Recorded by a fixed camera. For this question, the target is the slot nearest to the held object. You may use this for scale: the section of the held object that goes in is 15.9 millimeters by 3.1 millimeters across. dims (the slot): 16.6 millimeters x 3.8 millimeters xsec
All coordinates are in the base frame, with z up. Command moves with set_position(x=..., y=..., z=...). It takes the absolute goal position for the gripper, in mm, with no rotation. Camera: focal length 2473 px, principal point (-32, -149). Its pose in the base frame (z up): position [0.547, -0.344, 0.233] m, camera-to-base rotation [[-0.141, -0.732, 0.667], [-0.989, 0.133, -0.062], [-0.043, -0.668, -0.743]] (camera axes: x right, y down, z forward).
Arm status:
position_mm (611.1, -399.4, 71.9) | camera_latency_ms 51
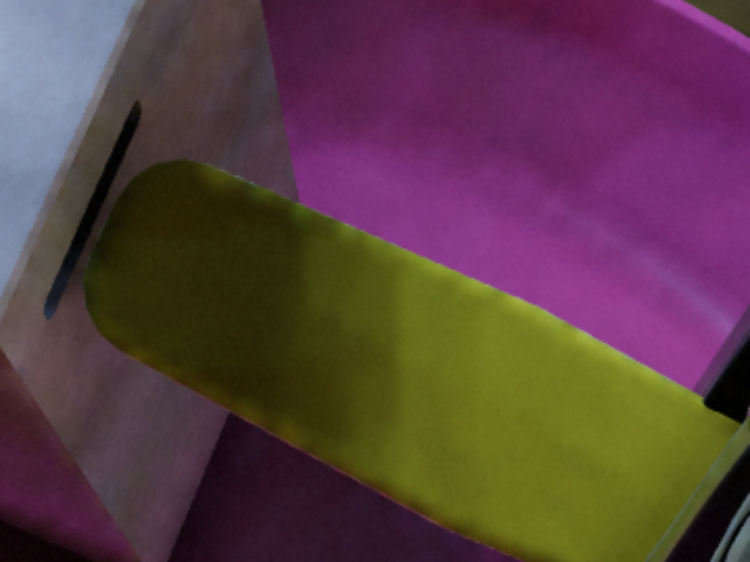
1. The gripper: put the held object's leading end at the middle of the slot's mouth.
set_position(x=611.5, y=-398.8, z=73.6)
